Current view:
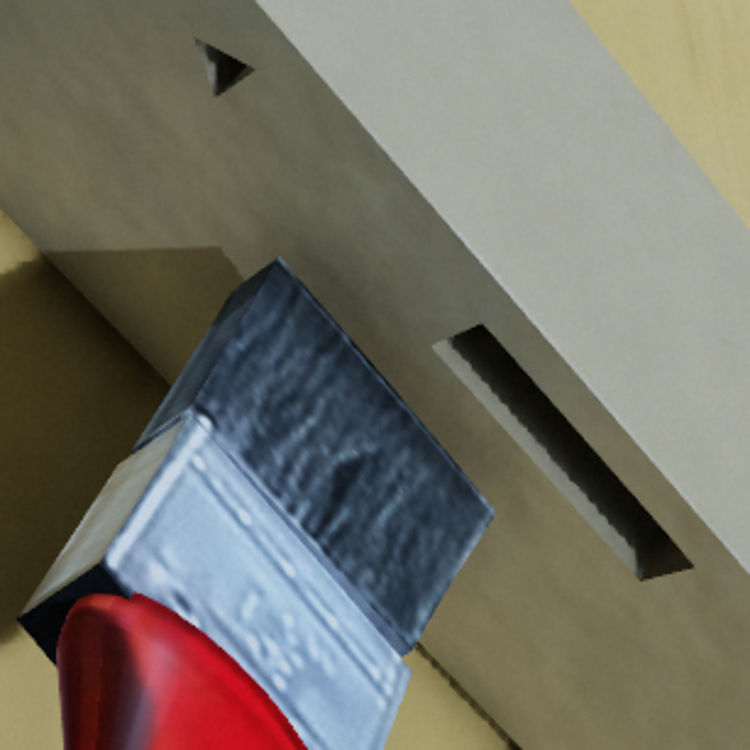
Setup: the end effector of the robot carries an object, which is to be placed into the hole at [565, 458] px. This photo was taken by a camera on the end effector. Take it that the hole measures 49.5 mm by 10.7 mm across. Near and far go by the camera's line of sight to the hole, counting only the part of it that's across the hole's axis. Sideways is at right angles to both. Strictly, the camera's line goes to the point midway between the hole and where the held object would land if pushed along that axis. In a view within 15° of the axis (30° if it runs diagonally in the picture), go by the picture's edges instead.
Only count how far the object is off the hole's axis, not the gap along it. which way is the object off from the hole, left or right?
left

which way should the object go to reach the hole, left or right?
right

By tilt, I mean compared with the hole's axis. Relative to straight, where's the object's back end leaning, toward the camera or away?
It's leaning toward the camera.

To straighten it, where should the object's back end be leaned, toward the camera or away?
It should be leaned away from the camera.

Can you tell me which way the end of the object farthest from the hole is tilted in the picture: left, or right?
Right

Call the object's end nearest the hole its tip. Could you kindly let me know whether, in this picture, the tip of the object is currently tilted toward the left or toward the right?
The tip is tilted toward the left.

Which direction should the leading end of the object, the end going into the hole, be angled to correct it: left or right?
right

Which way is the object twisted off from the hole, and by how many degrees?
Counterclockwise, 2°
